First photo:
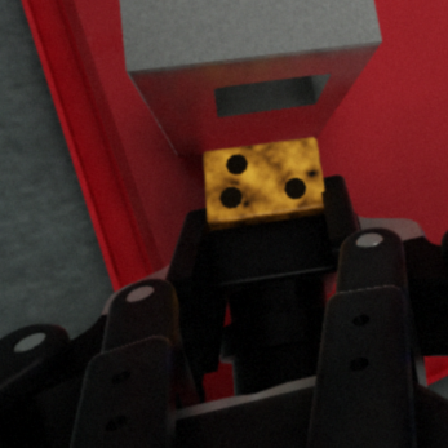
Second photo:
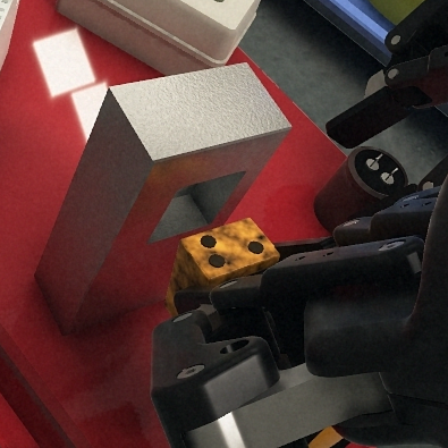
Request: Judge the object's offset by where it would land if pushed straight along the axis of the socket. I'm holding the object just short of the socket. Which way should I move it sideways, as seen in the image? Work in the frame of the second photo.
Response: Right.
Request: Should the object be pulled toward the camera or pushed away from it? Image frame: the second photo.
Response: pulled
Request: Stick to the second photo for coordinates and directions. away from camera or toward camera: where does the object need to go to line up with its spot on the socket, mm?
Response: toward camera, 2 mm
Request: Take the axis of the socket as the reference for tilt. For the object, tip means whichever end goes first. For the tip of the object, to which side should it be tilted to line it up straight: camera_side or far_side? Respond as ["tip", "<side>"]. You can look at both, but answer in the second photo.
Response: ["tip", "camera_side"]
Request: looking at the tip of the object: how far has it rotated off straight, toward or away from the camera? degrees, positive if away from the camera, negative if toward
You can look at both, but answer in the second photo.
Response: +13°
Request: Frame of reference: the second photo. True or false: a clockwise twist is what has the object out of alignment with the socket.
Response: False
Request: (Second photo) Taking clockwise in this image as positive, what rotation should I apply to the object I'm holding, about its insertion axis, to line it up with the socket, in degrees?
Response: +3°
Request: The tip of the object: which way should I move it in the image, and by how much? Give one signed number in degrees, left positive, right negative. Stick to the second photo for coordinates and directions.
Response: -6°
